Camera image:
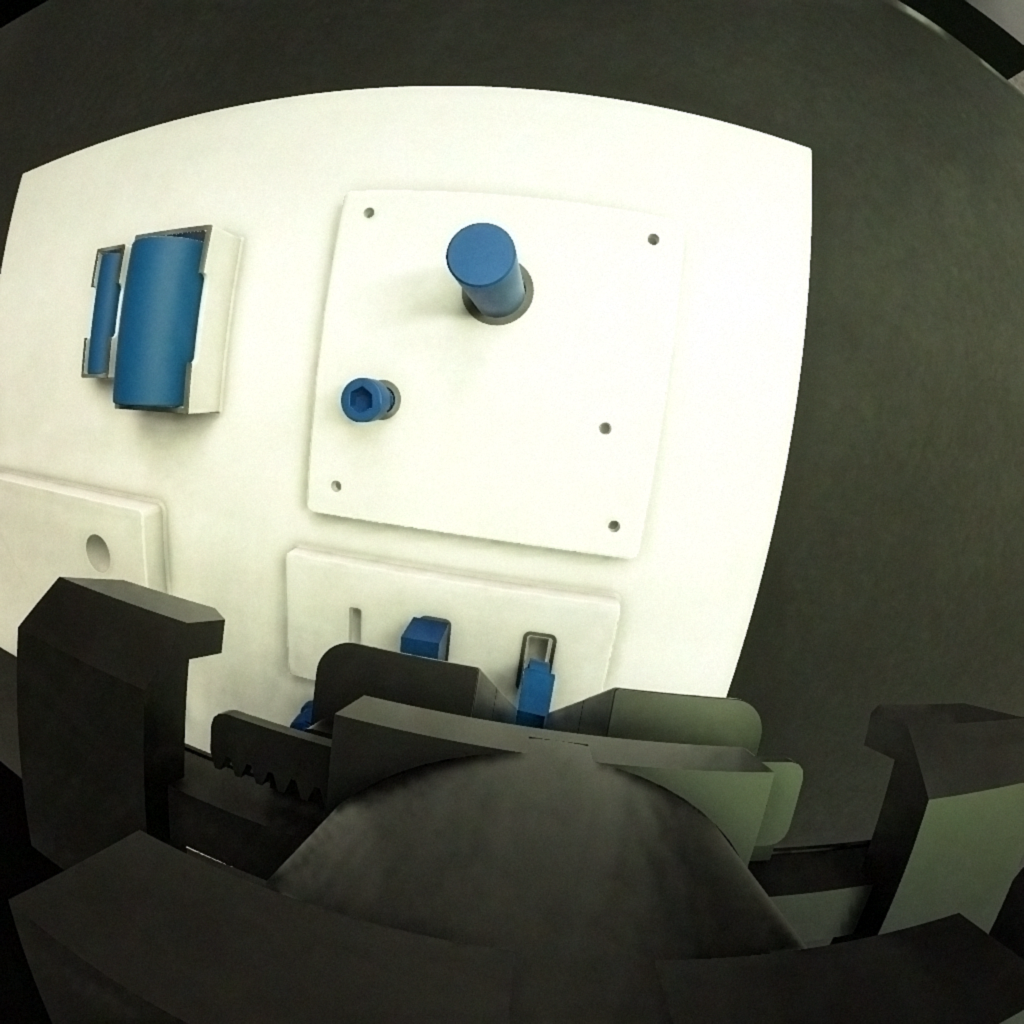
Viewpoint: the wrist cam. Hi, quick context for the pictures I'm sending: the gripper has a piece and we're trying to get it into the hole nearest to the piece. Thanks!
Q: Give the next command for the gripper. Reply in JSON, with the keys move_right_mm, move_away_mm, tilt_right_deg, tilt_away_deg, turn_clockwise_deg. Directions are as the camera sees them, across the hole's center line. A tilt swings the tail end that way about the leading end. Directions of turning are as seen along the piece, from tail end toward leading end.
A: {"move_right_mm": 0.5, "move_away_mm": -6.0, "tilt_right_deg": 1, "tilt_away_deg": 0, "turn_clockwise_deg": -7}
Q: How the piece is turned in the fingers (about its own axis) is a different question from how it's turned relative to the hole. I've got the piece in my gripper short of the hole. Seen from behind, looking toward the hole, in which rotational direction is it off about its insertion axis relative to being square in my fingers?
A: Clockwise
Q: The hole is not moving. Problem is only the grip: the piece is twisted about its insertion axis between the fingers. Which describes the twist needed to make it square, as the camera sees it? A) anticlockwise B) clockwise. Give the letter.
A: A
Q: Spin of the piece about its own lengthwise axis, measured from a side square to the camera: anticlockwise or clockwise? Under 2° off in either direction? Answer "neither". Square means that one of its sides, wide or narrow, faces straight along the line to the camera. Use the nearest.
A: Clockwise
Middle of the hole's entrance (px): [535, 663]
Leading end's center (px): [533, 682]
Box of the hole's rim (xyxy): [520, 636, 551, 688]
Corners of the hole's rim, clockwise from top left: [528, 636], [551, 639], [542, 688], [520, 686]
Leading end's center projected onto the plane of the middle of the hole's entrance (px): [533, 678]
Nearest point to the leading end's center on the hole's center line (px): [535, 667]
